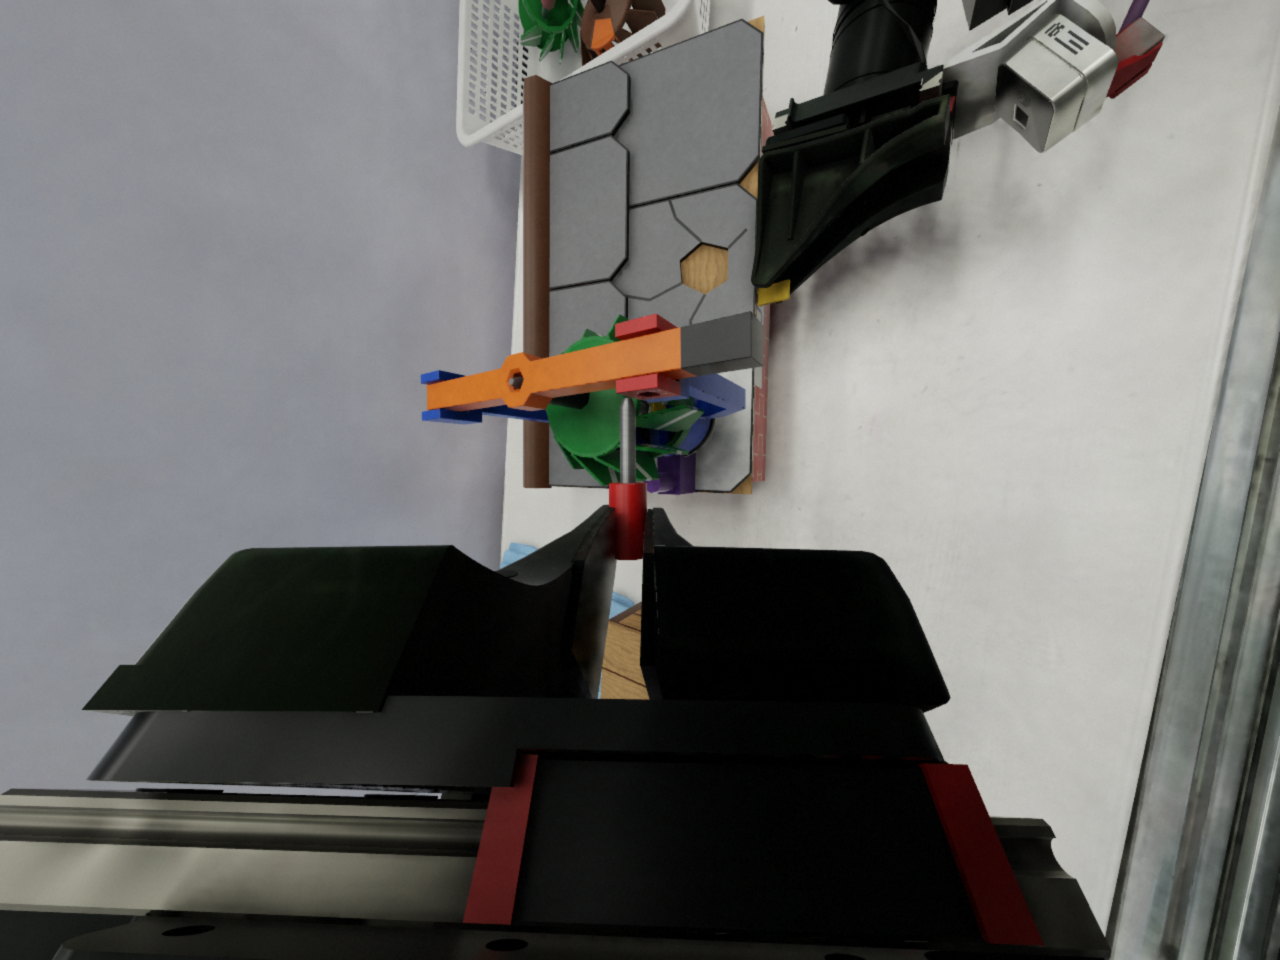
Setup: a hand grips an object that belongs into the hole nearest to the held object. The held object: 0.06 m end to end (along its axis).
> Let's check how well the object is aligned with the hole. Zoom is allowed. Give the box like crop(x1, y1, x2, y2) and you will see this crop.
crop(570, 380, 670, 480)
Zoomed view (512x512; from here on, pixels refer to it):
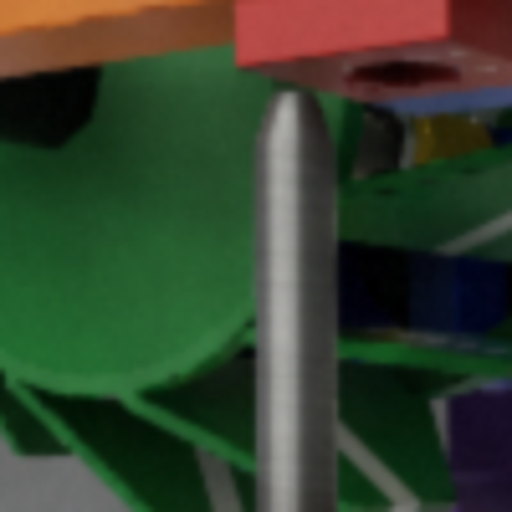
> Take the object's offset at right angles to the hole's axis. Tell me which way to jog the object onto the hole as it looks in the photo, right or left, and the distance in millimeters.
Right, 8.0 millimeters
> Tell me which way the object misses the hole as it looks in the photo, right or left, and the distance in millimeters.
Left, 8.0 millimeters
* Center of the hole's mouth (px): [402, 73]
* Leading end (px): [294, 92]
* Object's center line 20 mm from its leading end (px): [296, 364]
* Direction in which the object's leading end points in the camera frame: [-0.01, -1.00, -0.04]
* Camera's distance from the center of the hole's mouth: 14.9 cm
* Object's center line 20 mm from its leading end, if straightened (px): [297, 364]
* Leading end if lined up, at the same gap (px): [402, 93]
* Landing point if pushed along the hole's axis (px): [294, 72]
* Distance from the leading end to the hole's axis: 8.1 mm
